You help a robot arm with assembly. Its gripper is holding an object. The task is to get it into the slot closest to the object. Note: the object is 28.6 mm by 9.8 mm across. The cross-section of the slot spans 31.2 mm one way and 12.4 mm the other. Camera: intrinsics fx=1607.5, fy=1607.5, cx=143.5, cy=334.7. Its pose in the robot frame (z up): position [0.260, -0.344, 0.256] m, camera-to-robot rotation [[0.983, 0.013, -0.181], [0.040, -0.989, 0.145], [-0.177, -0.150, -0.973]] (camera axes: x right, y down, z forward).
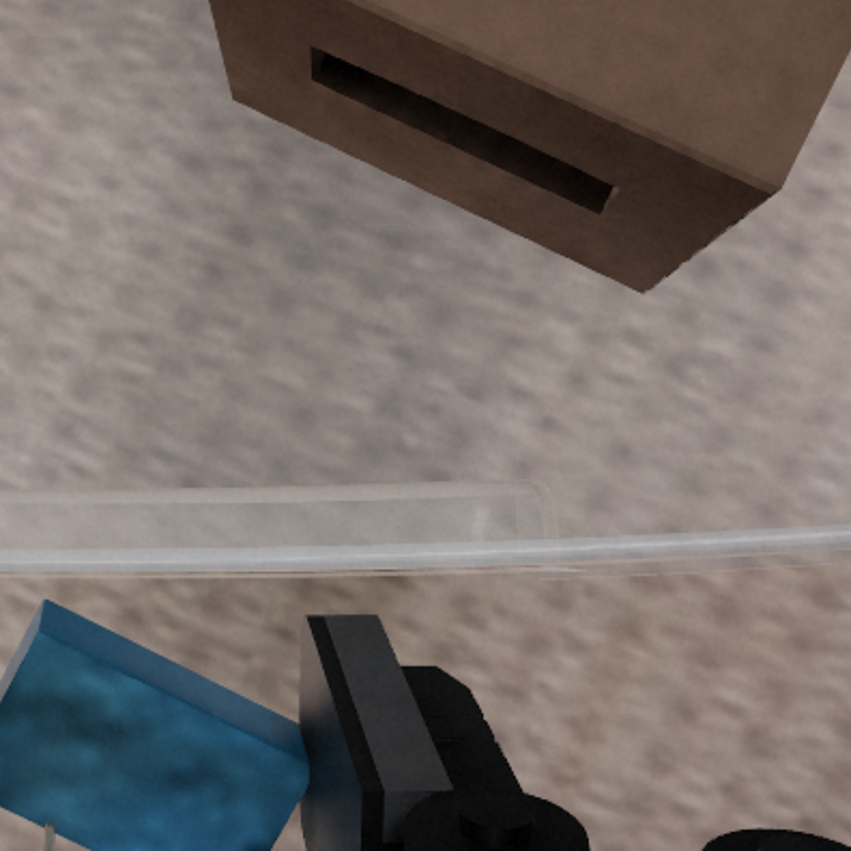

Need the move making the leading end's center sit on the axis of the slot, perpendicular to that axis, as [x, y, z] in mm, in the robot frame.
[0.0, 0.0, 0.2]

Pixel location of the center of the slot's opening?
(458, 131)

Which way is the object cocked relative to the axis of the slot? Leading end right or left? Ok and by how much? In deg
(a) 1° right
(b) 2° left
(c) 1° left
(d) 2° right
d

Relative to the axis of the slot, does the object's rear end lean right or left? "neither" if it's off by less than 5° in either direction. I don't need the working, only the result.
neither

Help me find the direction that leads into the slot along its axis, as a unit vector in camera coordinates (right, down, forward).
[0.46, -0.89, 0.05]

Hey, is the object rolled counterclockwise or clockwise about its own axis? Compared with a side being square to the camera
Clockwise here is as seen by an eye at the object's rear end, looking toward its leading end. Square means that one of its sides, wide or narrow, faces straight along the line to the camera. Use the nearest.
clockwise

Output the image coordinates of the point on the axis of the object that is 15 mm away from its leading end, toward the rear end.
(105, 812)

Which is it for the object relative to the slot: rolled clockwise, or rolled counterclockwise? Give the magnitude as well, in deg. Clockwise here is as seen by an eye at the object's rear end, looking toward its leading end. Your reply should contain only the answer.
clockwise, 14°

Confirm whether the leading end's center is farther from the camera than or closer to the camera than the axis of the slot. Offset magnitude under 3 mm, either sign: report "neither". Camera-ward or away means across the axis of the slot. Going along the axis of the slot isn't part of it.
neither

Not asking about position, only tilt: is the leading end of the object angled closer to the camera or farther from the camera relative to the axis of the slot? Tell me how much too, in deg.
closer, 12°

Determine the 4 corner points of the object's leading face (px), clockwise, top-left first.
(45, 595), (308, 725), (318, 768), (38, 630)

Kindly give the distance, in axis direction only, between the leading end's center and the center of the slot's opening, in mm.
58.2 mm

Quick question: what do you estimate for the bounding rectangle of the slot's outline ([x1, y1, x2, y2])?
[309, 43, 621, 214]

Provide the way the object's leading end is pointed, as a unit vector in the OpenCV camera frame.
[0.46, -0.87, -0.16]

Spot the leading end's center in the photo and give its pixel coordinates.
(178, 680)
